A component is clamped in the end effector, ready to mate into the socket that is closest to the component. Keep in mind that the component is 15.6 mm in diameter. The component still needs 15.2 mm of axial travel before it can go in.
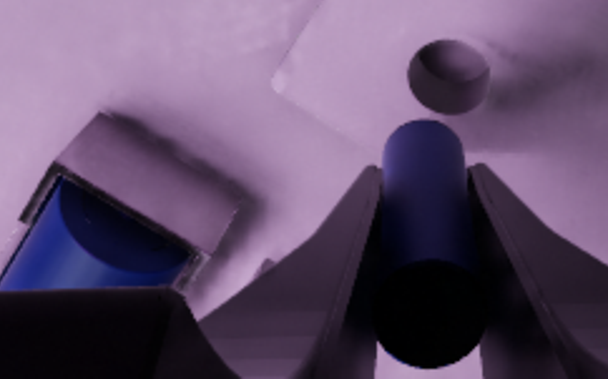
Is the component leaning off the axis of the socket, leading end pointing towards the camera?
no
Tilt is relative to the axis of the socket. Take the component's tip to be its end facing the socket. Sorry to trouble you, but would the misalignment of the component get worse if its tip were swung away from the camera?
Yes
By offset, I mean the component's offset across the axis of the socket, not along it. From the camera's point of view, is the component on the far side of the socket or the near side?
The far side
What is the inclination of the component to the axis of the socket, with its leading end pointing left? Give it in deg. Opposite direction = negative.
6.4
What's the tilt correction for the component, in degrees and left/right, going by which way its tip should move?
6.4° right
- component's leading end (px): [423, 157]
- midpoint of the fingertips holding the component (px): [421, 183]
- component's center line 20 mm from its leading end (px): [425, 209]
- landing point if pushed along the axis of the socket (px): [432, 115]
